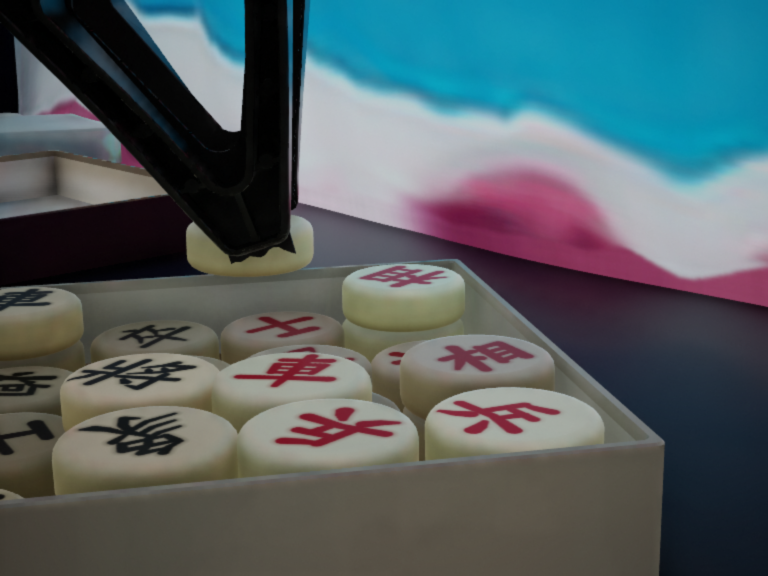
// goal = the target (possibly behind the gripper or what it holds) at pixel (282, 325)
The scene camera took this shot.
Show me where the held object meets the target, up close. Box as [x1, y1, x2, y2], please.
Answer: [80, 140, 430, 490]
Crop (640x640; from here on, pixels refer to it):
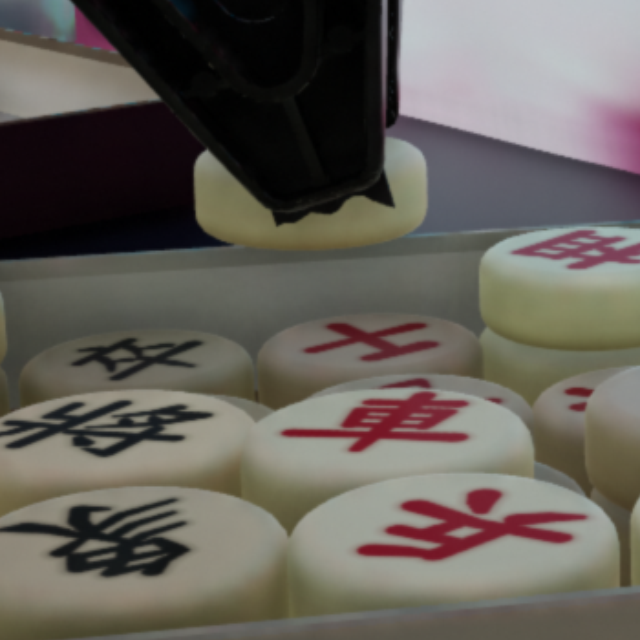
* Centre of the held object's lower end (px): [312, 227]
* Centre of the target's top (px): [370, 339]
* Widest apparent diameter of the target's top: 221 px
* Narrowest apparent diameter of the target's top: 62 px
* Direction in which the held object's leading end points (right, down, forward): [0.00, 0.97, 0.25]
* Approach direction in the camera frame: [0.02, 0.97, 0.25]

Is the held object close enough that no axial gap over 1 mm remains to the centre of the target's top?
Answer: No
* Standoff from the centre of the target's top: 14 mm
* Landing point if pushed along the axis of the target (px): [317, 339]

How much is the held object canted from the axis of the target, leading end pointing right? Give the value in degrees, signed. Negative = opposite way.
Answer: -1.0
